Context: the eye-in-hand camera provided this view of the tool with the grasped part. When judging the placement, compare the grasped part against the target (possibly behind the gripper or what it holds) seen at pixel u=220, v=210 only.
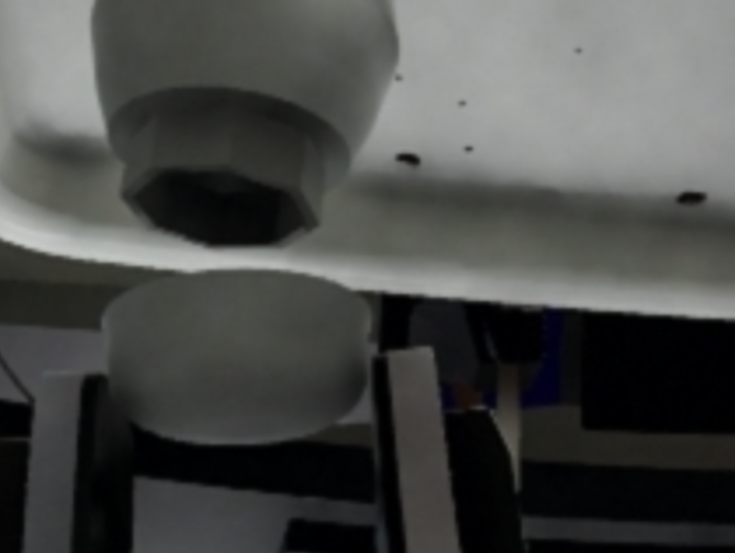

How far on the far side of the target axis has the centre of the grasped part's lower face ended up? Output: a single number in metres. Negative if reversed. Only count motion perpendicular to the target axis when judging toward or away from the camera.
-0.0026
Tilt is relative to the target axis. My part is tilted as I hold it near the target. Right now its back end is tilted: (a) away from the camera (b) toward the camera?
b
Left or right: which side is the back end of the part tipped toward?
Right
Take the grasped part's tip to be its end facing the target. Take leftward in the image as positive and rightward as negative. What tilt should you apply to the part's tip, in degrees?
-8°
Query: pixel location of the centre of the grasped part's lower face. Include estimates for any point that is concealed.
(237, 325)
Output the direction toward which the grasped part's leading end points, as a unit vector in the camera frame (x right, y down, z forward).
[-0.02, -0.82, 0.57]
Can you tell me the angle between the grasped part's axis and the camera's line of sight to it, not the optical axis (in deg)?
68°
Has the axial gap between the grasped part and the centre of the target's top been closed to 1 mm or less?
no
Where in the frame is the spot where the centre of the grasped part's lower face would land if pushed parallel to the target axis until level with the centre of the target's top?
(252, 205)
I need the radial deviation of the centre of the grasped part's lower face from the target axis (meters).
0.0045 m
